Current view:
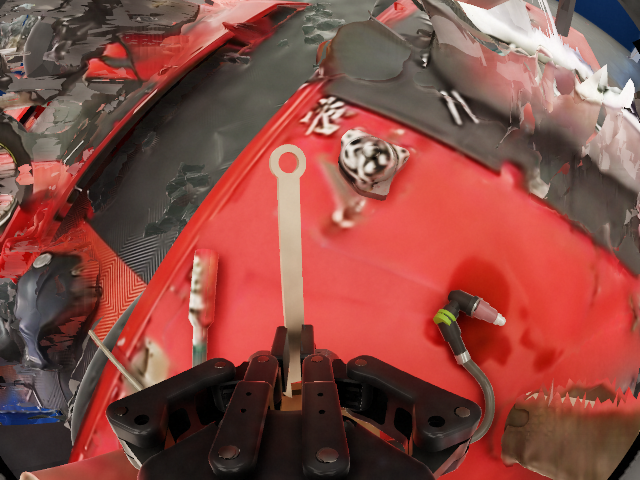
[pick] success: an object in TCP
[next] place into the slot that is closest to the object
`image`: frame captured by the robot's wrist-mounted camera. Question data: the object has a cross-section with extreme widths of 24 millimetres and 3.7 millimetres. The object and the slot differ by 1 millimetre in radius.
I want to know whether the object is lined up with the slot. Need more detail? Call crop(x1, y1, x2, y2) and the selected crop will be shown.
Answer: crop(180, 250, 370, 440)
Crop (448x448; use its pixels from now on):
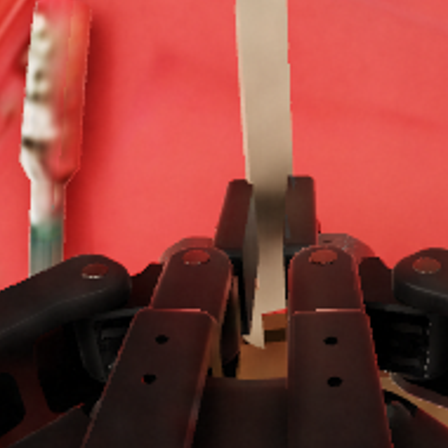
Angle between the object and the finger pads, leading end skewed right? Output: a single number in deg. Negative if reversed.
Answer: 0
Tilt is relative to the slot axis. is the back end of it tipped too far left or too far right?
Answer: right
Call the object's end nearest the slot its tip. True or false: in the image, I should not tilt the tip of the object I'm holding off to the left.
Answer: True
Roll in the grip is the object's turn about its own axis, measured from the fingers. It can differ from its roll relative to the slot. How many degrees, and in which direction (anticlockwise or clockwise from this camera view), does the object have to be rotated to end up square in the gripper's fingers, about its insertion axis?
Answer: 22°, clockwise
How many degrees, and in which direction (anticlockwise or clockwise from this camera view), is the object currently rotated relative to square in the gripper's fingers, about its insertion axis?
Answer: 22°, anticlockwise
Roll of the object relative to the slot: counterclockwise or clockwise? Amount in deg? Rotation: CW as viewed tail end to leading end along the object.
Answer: Counterclockwise, 22°
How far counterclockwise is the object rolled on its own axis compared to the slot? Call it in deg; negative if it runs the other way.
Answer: 22
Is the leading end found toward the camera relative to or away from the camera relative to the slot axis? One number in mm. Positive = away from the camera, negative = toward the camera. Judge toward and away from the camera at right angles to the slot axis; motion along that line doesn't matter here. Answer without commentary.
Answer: -3.0
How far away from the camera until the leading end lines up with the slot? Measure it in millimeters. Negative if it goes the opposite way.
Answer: 3.0
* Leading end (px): [281, 339]
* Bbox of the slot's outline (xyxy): [239, 322, 330, 345]
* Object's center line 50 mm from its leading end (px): [270, 187]
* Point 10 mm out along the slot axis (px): [278, 309]
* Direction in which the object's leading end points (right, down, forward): [0.02, 0.98, 0.18]
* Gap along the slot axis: 1.1 mm
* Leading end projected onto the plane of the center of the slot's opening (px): [281, 342]
